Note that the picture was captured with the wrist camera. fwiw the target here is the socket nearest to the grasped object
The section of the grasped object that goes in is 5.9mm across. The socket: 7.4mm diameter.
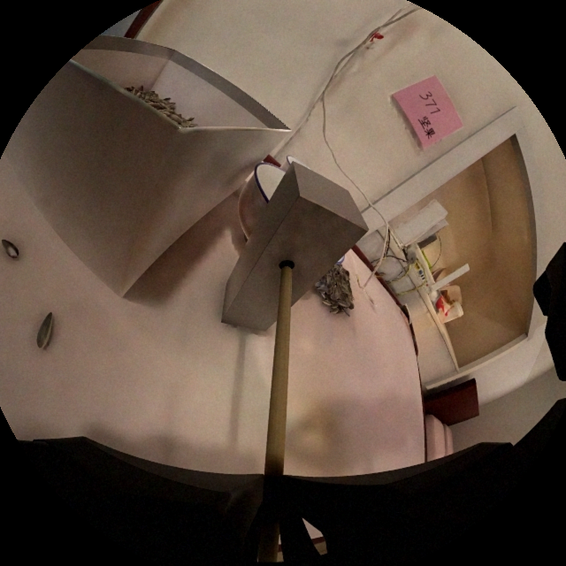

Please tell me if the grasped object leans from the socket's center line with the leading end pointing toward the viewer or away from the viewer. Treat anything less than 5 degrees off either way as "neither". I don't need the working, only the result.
neither

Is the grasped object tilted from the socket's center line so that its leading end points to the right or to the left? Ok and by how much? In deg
right, 5 degrees
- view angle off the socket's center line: 48 degrees
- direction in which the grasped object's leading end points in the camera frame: [0.06, -0.81, 0.58]
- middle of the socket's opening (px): (286, 265)

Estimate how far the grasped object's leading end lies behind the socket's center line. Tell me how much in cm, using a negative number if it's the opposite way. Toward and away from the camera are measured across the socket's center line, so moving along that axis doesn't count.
0.06
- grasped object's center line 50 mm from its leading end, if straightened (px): (292, 364)
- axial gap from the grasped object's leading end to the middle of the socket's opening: 0.16 cm
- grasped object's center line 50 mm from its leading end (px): (280, 365)
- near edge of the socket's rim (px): (286, 260)
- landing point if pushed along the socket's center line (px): (286, 266)
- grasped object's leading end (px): (286, 268)
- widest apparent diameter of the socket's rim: 14 px
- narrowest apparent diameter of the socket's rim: 9 px
